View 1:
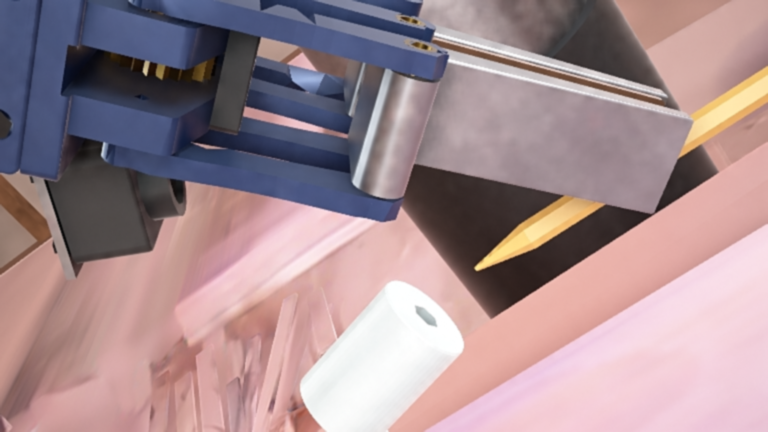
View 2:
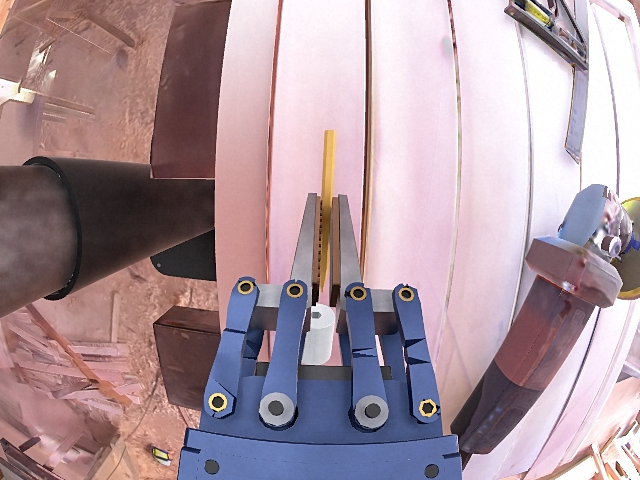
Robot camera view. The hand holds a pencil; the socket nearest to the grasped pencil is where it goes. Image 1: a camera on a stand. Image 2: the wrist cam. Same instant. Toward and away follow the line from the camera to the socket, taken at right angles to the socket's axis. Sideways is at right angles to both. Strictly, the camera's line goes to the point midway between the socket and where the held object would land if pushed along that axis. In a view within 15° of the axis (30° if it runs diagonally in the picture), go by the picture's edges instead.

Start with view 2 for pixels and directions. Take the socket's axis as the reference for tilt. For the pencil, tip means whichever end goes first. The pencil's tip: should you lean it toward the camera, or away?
away
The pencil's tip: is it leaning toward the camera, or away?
toward
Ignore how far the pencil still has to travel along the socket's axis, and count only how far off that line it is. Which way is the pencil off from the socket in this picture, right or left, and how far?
Right, 3 mm
